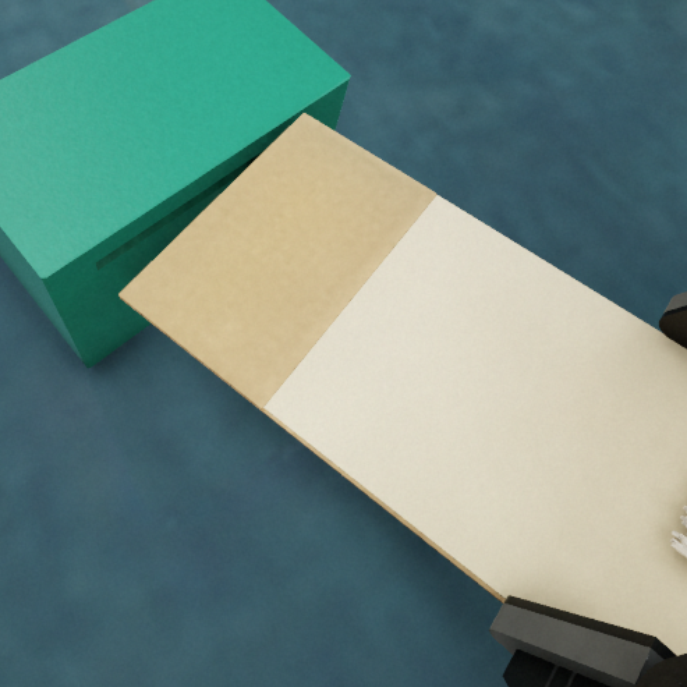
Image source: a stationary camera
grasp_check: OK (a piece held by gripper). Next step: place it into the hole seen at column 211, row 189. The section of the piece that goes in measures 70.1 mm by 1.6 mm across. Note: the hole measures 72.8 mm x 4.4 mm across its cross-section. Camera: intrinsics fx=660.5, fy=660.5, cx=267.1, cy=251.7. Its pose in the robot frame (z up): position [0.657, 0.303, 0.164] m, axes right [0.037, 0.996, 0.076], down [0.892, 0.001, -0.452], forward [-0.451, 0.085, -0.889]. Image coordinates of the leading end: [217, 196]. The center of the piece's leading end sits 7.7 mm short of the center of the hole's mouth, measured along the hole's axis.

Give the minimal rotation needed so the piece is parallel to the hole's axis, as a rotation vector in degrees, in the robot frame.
[-3, 3, -9]
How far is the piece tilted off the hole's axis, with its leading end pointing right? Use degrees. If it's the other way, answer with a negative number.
-10
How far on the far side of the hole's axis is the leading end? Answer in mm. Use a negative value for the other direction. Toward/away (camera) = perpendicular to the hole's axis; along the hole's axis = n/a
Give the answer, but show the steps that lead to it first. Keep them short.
Leading end at [217, 196], hole at [211, 189]
Gap along the axis ≈ 7.7 mm
Pushed straight in, it lands at [197, 175]
Its miss has a component of 19.5 px to the near side
Scale that way ≈ 1.67 px/mm
Offset = 19.5 / 1.67 = 11.7 mm
Final answer: -11.7
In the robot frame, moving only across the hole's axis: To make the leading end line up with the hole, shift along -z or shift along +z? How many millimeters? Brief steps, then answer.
Move right ≈ 0.0 mm, along [-0.59, 0.72, 0.37]
Move to the far side ≈ 11.7 mm, along [-0.23, 0.29, -0.93]
z: 0.0 × 0.37 + 11.7 × -0.93 = -10.9 mm
Final answer: -z, 10.9 mm
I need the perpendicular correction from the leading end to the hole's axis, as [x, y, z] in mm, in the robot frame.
[-2.8, 3.4, -10.9]
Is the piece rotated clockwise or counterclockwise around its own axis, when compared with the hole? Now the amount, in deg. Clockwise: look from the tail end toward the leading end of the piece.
Counterclockwise, 1°
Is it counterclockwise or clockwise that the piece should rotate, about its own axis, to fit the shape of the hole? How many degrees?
Clockwise, 1°
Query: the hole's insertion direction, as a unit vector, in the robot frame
[-0.78, -0.63, 0.00]
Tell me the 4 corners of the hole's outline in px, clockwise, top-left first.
[95, 262], [311, 118], [309, 128], [97, 270]
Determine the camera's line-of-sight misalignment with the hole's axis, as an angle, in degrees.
66°
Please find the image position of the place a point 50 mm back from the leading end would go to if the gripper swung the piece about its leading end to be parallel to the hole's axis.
[359, 345]
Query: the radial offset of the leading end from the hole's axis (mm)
11.7 mm
